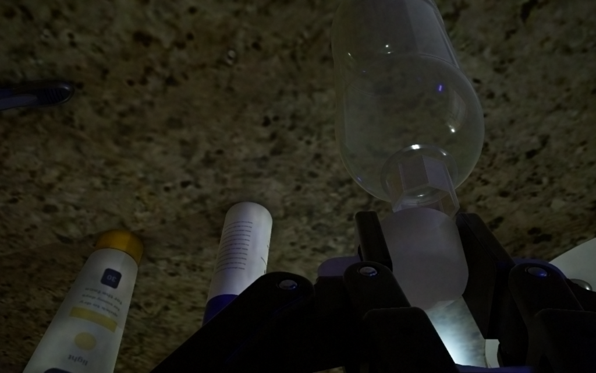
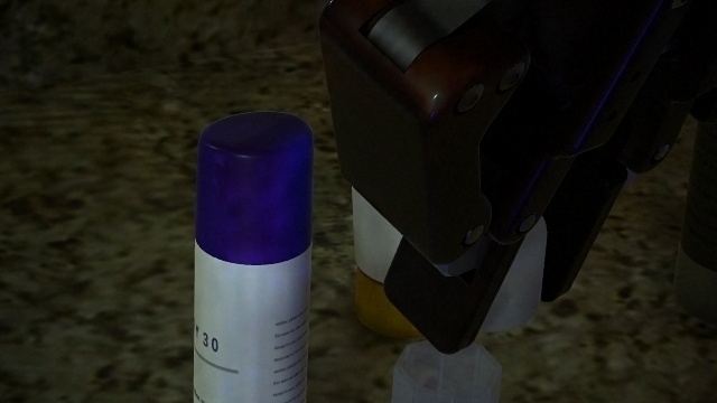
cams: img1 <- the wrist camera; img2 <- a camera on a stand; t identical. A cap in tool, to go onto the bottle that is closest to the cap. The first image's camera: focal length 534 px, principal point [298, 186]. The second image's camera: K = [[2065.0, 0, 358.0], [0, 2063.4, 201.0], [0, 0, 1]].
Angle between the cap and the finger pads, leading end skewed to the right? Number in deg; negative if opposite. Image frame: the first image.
1
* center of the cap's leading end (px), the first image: [414, 239]
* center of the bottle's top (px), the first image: [426, 208]
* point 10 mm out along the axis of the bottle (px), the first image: [431, 229]
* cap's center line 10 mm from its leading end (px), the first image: [418, 262]
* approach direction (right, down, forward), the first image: [0.03, -0.63, 0.77]
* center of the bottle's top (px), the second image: [448, 366]
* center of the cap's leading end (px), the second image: [473, 295]
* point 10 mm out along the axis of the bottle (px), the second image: [451, 326]
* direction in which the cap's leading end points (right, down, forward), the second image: [-0.06, 0.86, 0.50]
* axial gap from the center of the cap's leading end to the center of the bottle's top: 15.0 mm
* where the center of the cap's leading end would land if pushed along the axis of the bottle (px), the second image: [467, 355]
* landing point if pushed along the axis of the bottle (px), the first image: [408, 208]
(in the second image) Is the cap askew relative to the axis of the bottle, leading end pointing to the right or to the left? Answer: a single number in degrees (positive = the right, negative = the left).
-1
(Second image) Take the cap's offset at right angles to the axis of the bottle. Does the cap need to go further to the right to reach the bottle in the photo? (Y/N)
N
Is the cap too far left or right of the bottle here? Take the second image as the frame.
right
